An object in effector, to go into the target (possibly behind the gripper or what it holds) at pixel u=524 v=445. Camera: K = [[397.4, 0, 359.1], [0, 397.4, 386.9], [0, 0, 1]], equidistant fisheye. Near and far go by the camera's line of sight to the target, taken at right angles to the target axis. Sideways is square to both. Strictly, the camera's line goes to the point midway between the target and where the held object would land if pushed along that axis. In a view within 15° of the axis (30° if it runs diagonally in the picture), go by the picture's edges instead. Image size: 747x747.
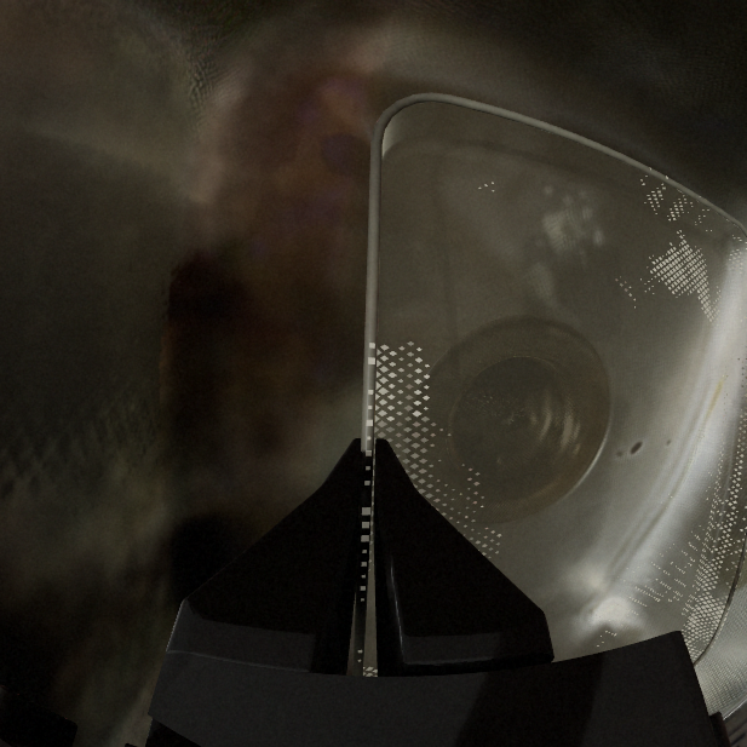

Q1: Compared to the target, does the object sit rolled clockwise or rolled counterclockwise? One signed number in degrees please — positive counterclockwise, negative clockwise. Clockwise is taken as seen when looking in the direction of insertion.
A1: 6

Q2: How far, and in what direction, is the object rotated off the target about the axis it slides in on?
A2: 6 degrees counterclockwise

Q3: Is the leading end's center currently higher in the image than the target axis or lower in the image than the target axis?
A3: Higher

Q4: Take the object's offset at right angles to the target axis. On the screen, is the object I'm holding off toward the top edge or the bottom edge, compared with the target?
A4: top

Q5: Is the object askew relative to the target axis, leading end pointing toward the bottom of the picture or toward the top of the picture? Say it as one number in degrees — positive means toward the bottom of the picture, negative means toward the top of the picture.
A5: 18

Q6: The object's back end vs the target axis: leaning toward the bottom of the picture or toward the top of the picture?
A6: Up

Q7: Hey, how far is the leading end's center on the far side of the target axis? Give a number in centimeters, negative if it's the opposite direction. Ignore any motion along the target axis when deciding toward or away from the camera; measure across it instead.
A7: 1.07

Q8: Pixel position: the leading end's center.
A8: [615, 474]

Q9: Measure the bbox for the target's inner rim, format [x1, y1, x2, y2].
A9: [213, 51, 738, 648]

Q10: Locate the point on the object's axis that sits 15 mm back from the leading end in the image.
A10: [640, 481]

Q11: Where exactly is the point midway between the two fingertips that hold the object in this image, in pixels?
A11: [369, 454]

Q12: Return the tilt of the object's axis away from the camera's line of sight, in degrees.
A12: 48

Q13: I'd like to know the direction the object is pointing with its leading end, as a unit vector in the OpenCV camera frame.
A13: [-0.16, -0.02, 0.99]

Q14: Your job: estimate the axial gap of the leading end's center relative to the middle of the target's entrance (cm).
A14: 4.95

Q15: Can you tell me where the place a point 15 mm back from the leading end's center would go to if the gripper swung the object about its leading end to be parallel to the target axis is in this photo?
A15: [635, 493]

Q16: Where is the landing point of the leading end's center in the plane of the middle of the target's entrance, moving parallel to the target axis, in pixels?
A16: [563, 426]

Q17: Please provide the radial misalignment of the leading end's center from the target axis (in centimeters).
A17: 2.42
